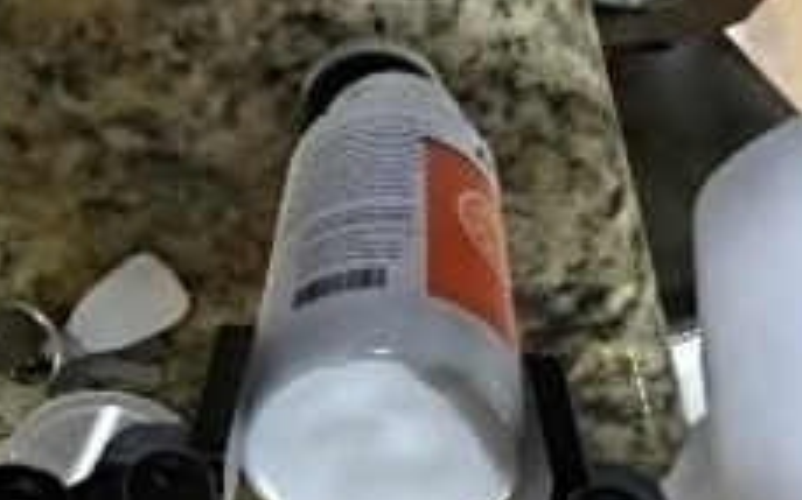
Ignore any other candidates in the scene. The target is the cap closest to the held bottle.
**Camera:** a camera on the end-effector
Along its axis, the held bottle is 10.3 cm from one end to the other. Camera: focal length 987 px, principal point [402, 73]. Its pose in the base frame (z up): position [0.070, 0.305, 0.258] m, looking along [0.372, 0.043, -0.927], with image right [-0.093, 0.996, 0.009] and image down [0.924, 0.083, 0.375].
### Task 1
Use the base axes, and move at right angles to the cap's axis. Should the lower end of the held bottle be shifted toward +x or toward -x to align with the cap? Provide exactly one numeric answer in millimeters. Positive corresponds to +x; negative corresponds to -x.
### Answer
0

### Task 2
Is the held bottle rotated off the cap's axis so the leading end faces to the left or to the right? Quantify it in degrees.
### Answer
1.1 deg right

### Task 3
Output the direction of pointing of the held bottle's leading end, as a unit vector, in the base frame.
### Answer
[-0.13, 0.01, -0.99]

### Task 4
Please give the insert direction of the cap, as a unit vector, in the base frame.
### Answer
[0.00, 0.00, -1.00]

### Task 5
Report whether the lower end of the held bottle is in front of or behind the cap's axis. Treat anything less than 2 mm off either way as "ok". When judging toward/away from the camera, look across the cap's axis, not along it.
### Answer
ok

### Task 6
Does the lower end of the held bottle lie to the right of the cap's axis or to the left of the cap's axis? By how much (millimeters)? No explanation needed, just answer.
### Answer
6 mm right

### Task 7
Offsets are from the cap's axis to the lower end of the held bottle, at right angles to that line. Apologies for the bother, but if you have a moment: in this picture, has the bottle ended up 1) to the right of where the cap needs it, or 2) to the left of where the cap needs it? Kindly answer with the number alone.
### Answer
1

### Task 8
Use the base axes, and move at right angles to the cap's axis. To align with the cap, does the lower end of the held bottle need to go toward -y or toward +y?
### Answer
-y

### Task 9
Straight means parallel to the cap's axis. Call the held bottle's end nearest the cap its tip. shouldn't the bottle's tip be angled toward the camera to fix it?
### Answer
no

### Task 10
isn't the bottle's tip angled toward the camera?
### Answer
yes
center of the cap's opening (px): [373, 122]
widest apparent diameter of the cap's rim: 140 px
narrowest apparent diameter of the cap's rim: 126 px
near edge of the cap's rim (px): [374, 57]
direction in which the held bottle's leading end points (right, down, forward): [0.01, -0.49, 0.87]
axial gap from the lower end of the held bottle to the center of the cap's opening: 5 mm
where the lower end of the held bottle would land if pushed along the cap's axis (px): [394, 124]
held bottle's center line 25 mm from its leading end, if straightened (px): [394, 178]
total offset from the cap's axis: 6 mm
